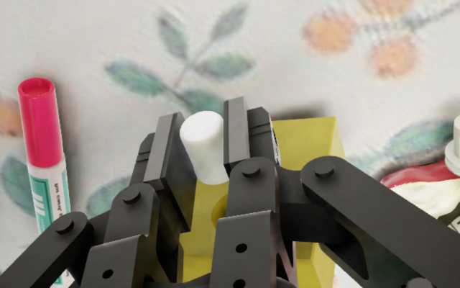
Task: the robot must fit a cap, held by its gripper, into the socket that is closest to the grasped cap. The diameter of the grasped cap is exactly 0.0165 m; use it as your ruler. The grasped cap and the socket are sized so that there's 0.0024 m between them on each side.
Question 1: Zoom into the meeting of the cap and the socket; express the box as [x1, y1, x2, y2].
[130, 78, 340, 288]
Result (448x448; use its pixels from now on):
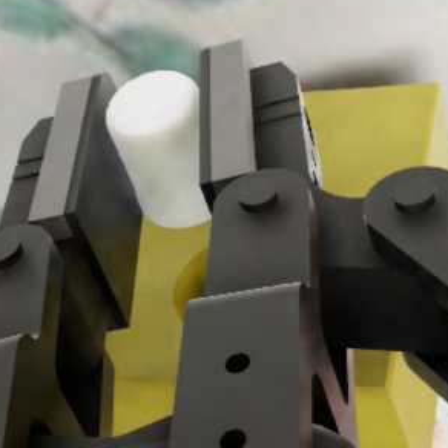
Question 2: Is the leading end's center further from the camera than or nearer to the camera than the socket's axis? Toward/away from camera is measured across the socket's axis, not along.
Further
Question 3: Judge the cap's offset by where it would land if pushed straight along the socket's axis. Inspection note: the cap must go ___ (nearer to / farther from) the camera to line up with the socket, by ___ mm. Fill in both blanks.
Nearer to, 4 mm
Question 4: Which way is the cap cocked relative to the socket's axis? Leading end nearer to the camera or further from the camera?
Further
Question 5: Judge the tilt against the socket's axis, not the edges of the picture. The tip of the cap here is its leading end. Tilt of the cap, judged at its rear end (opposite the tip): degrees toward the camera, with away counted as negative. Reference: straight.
3°
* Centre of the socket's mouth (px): [232, 283]
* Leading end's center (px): [189, 188]
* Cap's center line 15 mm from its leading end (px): [159, 123]
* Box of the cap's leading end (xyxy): [140, 150, 239, 228]
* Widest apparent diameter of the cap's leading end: 104 px
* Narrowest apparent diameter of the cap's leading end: 72 px
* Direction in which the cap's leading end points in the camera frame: [0.28, 0.68, 0.67]
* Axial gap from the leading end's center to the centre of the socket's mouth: 20 mm
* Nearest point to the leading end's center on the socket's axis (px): [194, 202]
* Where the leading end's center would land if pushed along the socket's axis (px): [227, 269]
